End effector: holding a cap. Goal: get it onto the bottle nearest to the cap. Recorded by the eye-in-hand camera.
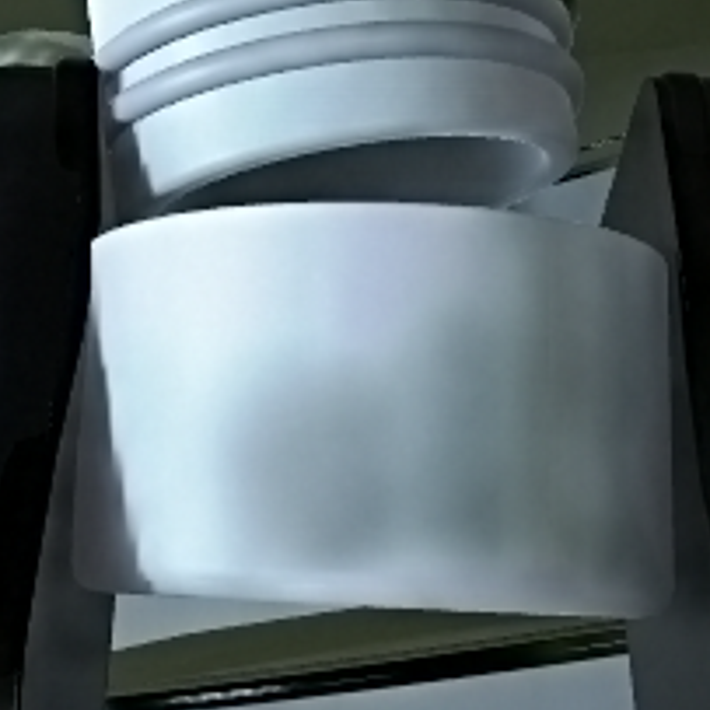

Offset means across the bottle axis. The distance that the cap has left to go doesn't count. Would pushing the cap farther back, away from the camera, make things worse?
No
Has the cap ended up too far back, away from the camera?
No
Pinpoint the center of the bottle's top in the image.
(347, 204)
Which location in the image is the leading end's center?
(365, 269)
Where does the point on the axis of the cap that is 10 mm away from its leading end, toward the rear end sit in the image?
(363, 462)
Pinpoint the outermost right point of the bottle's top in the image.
(583, 161)
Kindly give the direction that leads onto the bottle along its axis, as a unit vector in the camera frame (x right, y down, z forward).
[-0.14, -0.95, 0.27]
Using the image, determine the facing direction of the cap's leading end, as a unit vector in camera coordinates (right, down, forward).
[0.05, -0.97, 0.25]
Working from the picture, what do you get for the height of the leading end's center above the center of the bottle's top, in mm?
5
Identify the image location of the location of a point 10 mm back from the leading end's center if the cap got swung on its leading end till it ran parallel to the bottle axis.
(401, 459)
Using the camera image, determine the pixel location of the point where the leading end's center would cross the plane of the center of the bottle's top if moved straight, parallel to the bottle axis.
(349, 184)
